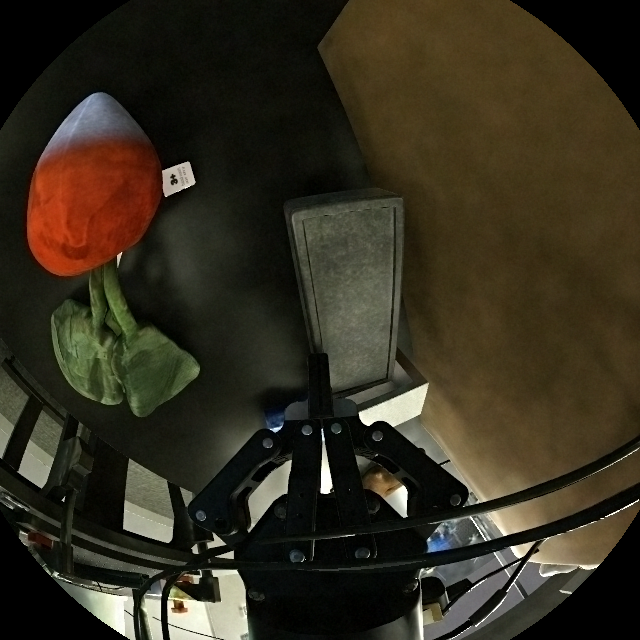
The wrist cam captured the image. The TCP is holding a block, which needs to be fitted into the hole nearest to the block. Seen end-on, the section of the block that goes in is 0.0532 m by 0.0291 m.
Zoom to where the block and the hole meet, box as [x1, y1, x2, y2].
[160, 120, 520, 480]
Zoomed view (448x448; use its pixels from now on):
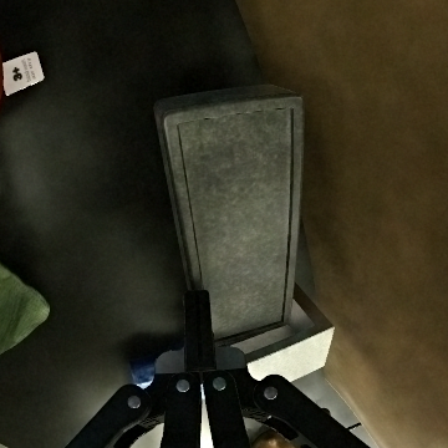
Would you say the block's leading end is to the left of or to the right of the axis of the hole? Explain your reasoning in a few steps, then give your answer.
Leading end at (240, 320), hole at (264, 324)
Gap along the axis ≈ 2.4 mm
Pushed straight in, it lands at (240, 323)
Its miss has a component of 23.9 px to the left
Scale that way ≈ 1.65 px/mm
Offset = 23.9 / 1.65 = 14.5 mm
Final answer: Left
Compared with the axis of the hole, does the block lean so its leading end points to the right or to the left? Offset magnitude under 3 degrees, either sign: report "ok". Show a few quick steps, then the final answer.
Leading end at (240, 320)
50 mm back along its center line: (237, 256)
If it were straight, that would be at (236, 253)
The difference has a component of 0.7 px to the right
At about 1.99 px/mm, that's 0.7 / 1.99 = 0.4 mm
Its rear end leans asin(0.4 / 50) = 0° that way
Final answer: ok
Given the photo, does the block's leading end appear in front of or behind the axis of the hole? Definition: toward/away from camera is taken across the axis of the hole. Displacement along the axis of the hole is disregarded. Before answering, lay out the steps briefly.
Leading end at (240, 320), hole at (264, 324)
Gap along the axis ≈ 2.4 mm
Pushed straight in, it lands at (240, 323)
Its miss has a component of 2.1 px away from the viewer
Scale that way ≈ 1.23 px/mm
Offset = 2.1 / 1.23 = 1.7 mm
Final answer: Behind
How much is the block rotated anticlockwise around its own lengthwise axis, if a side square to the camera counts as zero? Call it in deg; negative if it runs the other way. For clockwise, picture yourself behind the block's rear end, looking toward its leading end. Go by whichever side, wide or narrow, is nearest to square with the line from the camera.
16
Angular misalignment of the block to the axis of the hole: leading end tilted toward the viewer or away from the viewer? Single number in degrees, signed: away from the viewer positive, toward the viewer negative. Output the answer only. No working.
3
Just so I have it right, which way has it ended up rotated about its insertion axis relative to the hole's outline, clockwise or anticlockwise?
Clockwise
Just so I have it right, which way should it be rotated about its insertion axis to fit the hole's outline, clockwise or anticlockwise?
Anticlockwise
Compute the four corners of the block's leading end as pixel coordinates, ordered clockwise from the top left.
(194, 314), (271, 293), (289, 325), (204, 350)
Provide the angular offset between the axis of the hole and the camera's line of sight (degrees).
42 degrees
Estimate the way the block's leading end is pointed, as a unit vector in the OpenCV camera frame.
[0.12, 0.79, 0.61]
